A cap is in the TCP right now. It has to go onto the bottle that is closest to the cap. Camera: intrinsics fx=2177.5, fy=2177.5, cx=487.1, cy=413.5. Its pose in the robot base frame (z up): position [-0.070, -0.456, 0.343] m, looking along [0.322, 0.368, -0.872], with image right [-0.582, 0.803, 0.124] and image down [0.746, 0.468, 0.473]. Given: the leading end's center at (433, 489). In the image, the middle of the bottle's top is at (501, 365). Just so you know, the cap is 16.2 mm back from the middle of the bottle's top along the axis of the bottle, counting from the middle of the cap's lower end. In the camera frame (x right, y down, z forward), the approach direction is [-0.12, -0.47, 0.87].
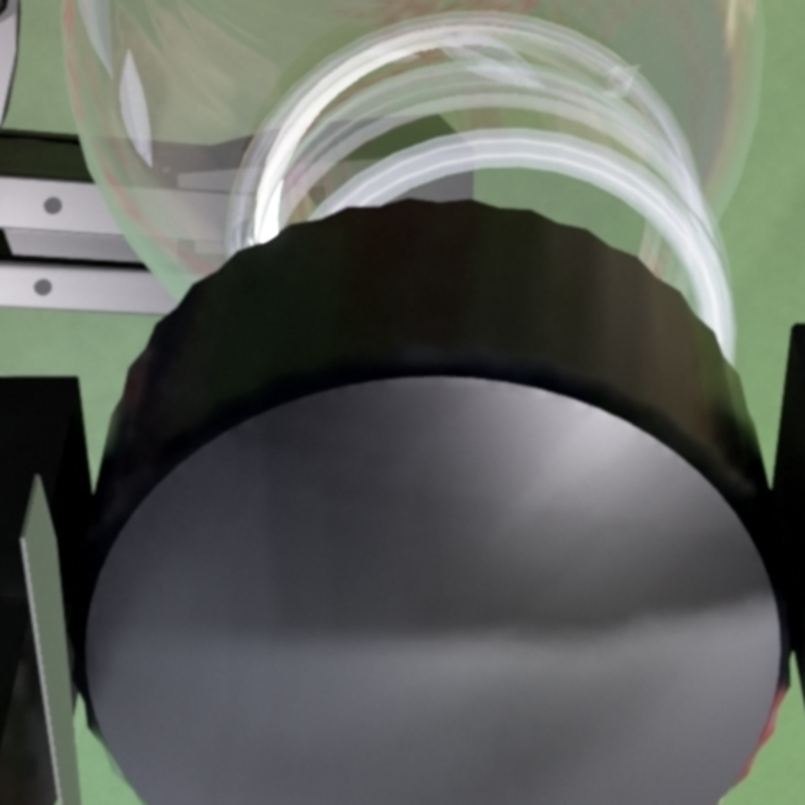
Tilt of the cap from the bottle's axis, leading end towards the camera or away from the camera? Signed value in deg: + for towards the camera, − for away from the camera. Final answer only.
3
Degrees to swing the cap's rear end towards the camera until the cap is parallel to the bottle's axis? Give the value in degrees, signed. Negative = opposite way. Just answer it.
3
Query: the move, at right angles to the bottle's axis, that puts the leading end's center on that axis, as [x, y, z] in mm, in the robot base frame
[-3.7, 5.2, 0.0]
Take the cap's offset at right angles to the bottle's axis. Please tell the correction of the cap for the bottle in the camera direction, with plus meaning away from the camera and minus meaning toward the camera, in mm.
+1.4 mm
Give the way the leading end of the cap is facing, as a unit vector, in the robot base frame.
[-0.11, 0.04, -0.99]
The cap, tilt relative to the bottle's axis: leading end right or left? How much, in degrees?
Right, 6°
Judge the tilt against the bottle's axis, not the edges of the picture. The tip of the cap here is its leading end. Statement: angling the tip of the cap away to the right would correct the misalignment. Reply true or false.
false
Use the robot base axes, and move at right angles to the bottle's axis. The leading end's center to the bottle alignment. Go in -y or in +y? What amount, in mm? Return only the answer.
+y, 5.2 mm
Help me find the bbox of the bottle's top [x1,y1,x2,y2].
[258, 138, 740, 570]
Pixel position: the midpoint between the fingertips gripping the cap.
(433, 468)
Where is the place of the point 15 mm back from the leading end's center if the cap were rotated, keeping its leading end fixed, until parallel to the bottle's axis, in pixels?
(460, 625)
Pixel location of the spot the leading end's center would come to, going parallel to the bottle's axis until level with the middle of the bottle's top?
(408, 369)
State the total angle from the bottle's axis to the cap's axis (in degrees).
7°
